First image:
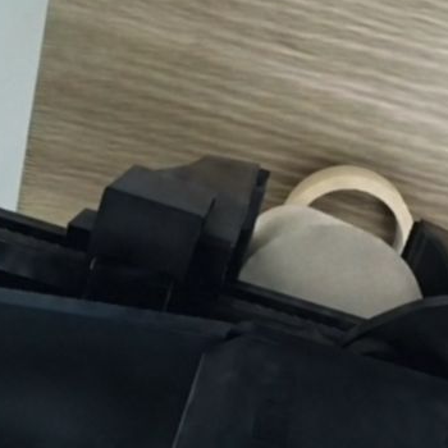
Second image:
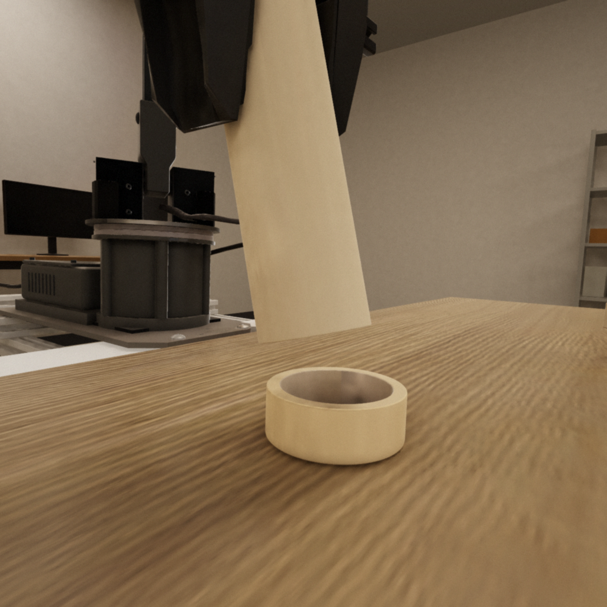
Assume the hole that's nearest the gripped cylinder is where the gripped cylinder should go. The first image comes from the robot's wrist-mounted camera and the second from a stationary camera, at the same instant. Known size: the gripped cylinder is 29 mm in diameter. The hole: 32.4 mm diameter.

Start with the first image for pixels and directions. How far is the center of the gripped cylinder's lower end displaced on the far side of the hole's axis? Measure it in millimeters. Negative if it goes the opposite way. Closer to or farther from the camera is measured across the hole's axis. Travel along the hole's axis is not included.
-2.7

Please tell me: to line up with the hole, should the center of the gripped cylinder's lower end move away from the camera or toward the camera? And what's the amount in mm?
away, 2.7 mm

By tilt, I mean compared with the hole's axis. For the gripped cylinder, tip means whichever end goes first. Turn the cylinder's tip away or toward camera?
toward

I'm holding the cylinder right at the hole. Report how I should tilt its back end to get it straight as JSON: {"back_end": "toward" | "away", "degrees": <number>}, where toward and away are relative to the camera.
{"back_end": "away", "degrees": 13}

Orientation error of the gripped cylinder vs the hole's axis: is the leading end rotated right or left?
left

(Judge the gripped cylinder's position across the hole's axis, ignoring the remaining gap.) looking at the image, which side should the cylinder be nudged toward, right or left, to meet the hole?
right

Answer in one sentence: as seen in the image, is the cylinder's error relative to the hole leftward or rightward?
Its error is leftward.
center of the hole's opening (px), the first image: (347, 243)
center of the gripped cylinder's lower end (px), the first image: (292, 258)
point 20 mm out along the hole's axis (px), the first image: (351, 266)
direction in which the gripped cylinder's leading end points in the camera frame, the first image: [-0.11, -0.05, 0.99]
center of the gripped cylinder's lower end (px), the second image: (315, 334)
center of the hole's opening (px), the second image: (336, 384)
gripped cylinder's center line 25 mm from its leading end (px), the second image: (299, 238)
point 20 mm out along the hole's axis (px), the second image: (338, 316)
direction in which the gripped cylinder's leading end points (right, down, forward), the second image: [0.16, 0.99, -0.04]
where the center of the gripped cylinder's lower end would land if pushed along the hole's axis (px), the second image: (312, 399)
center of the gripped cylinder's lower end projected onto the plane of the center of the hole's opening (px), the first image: (293, 238)

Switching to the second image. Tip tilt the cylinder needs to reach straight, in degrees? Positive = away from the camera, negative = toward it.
+8°

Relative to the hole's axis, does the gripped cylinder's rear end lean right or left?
left

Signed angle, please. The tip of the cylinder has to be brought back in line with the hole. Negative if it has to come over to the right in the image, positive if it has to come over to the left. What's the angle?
12°
